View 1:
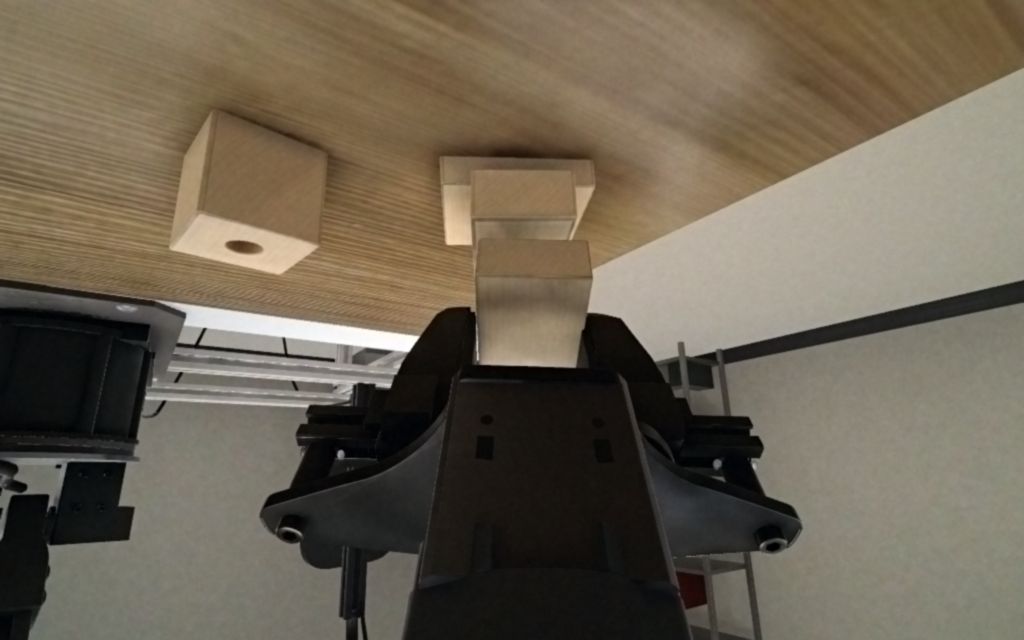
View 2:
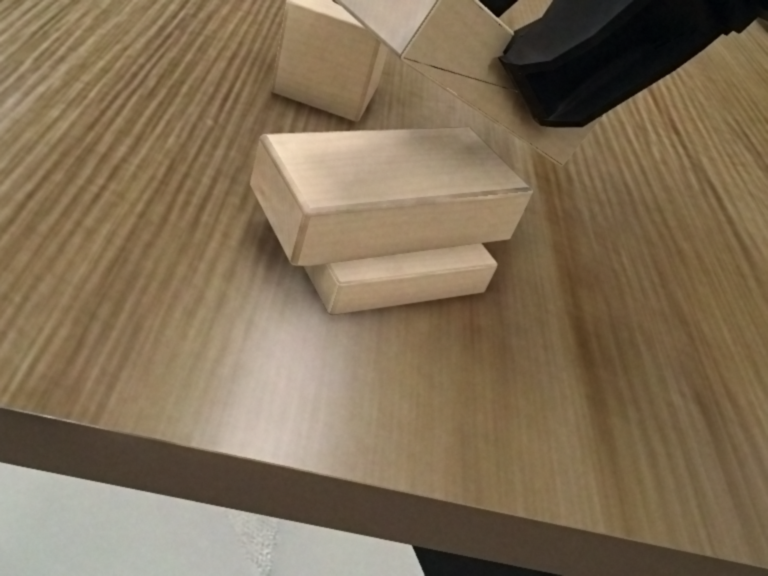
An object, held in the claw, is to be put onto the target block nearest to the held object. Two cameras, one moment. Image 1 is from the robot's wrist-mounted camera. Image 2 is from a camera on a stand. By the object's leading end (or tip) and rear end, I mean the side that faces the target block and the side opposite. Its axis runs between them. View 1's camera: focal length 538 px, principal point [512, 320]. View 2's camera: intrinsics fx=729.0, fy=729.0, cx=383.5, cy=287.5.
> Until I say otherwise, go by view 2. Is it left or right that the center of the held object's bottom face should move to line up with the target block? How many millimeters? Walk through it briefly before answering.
Leading end at [453, 88], target block at [401, 162]
Gap along the axis ≈ 20.0 mm
Pushed straight on, it lands at [425, 166]
Its miss has a component of 24.2 px right
Scale that way ≈ 4.32 px/mm
Offset = 24.2 / 4.32 = 5.6 mm
Answer: left, 5.6 mm
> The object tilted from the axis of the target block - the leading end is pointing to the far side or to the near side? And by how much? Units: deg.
near side, 20°
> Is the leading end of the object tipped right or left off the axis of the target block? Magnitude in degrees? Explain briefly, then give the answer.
Leading end at [453, 88]
10 mm back along its center line: [482, 49]
If it were straight, that would be at [468, 44]
The difference has a component of 14.7 px right
At about 4.79 px/mm, that's 14.7 / 4.79 = 3.1 mm
Its rear end leans asin(3.1 / 10) = 18° that way, so its leading end points left
Answer: left, 18°
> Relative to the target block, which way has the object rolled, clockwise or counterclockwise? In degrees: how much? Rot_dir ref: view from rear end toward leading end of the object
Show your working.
Across its leading end, its midline runs from [417, 58] to [492, 122]
Matched to the target block, that would run from [418, 58] to [491, 121]
So it's rolled about 1° counterclockwise
Answer: counterclockwise, 1°
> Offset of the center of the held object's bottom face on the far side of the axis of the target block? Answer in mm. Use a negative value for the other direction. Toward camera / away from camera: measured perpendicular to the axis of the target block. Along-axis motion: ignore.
1.8
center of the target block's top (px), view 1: [518, 262]
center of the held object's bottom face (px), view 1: [528, 316]
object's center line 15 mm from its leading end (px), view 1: [529, 355]
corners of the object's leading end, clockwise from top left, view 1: [478, 236], [588, 238], [566, 377], [482, 376]
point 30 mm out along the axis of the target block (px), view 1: [521, 352]
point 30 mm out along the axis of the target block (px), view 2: [441, 39]
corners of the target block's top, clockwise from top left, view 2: [254, 131], [471, 123], [536, 190], [308, 213]
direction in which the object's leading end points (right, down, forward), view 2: [-0.59, 0.75, 0.32]
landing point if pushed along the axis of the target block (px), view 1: [526, 255]
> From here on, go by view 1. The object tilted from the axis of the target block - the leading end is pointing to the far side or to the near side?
far side
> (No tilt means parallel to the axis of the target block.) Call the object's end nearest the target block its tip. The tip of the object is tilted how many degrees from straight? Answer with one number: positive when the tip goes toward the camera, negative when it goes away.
-26°
